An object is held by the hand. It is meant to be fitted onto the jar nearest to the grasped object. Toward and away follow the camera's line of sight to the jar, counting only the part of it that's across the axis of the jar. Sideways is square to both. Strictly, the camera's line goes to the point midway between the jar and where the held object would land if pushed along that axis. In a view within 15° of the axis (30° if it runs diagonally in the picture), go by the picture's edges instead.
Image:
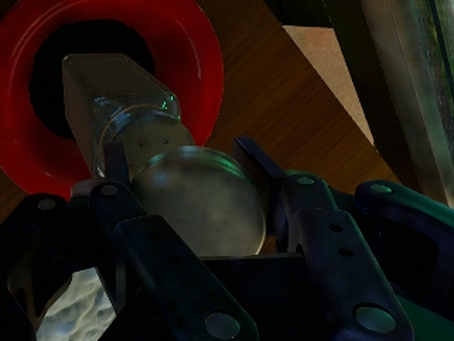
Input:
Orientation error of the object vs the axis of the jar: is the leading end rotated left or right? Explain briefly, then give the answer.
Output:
Leading end at (192, 207)
10 mm back along its center line: (198, 224)
If it were straight, that would be at (206, 224)
The difference has a component of 6.1 px left
At about 3.1 px/mm, that's 6.1 / 3.1 = 2.0 mm
Its rear end leans asin(2.0 / 10) = 12° that way, so its leading end points right
Final answer: right
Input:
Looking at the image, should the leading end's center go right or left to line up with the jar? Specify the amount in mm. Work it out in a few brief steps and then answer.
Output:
Leading end at (192, 207), jar at (153, 162)
Gap along the axis ≈ 36.0 mm
Pushed straight on, it lands at (152, 162)
Its miss has a component of 0.8 px left
Scale that way ≈ 2.36 px/mm
Offset = 0.8 / 2.36 = 0.3 mm
Final answer: 0.3 mm right
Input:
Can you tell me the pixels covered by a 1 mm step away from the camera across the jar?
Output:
2.0
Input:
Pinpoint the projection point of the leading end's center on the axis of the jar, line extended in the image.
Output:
(192, 207)
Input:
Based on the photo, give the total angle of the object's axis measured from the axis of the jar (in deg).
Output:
14
